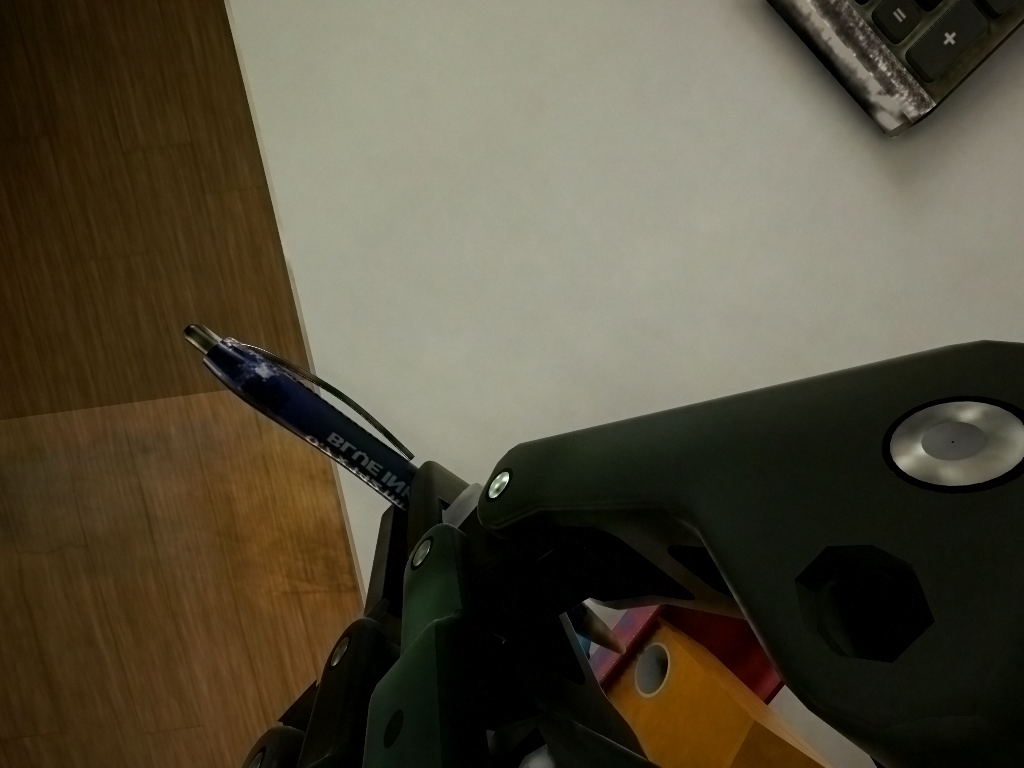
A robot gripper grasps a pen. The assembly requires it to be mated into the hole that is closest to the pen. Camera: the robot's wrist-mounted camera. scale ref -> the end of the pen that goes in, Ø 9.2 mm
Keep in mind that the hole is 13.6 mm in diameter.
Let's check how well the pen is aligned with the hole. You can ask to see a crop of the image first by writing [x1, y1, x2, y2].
[530, 580, 690, 740]
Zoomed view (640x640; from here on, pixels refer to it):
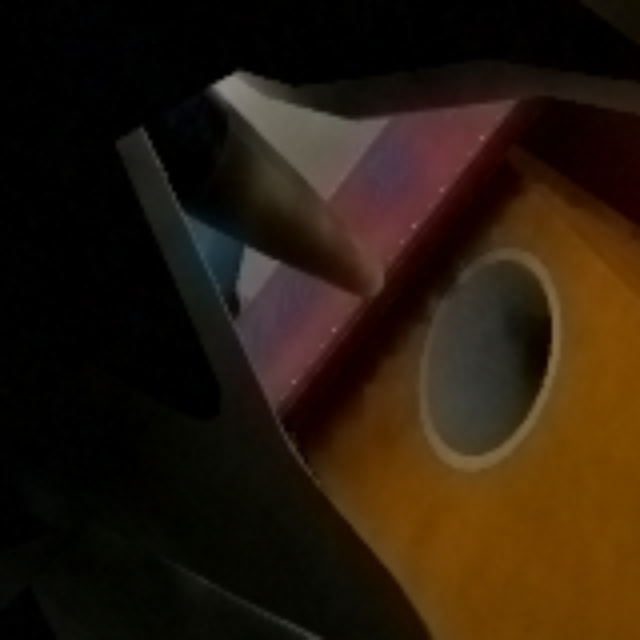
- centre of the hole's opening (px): [487, 354]
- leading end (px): [372, 281]
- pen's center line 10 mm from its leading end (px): [275, 208]
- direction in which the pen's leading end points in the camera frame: [0.75, 0.64, 0.18]
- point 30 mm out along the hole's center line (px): [164, 137]
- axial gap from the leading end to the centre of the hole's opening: 0.012 m
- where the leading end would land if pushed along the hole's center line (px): [497, 365]
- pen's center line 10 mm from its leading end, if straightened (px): [263, 208]
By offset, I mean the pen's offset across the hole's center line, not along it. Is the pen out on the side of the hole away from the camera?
No
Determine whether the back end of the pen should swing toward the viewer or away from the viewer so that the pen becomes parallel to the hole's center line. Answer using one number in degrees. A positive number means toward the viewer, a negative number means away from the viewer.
-8
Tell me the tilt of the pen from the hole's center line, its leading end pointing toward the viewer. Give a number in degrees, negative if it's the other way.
-8
